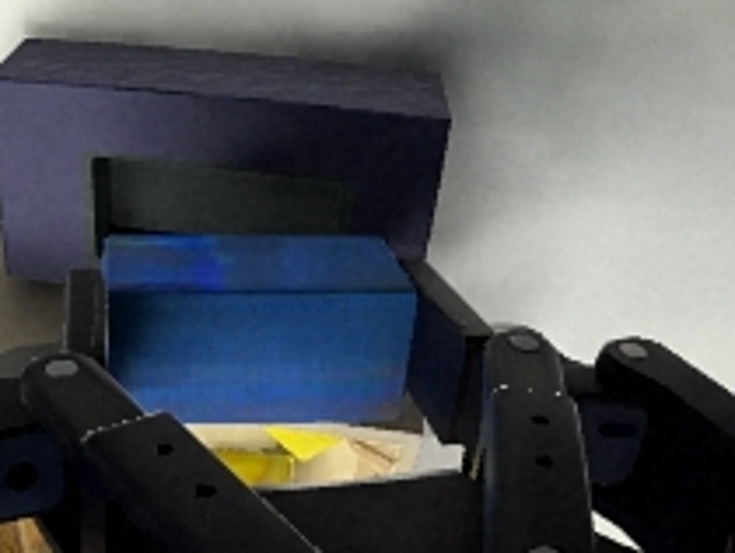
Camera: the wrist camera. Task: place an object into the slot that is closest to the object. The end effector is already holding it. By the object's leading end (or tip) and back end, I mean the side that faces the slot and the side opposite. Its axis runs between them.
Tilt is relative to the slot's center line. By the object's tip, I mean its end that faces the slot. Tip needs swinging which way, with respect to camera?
Toward the camera.

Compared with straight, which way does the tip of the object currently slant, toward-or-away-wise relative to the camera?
Away from the camera

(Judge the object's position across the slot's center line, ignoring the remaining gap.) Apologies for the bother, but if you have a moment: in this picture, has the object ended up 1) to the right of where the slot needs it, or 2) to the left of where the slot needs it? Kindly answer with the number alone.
1

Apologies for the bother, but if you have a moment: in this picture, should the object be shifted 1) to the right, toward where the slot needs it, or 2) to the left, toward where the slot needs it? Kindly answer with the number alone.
2

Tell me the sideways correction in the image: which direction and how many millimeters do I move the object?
Left, 10.8 mm

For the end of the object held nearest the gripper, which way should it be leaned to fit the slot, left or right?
left

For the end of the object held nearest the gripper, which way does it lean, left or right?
right

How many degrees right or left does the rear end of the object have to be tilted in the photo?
11° left.
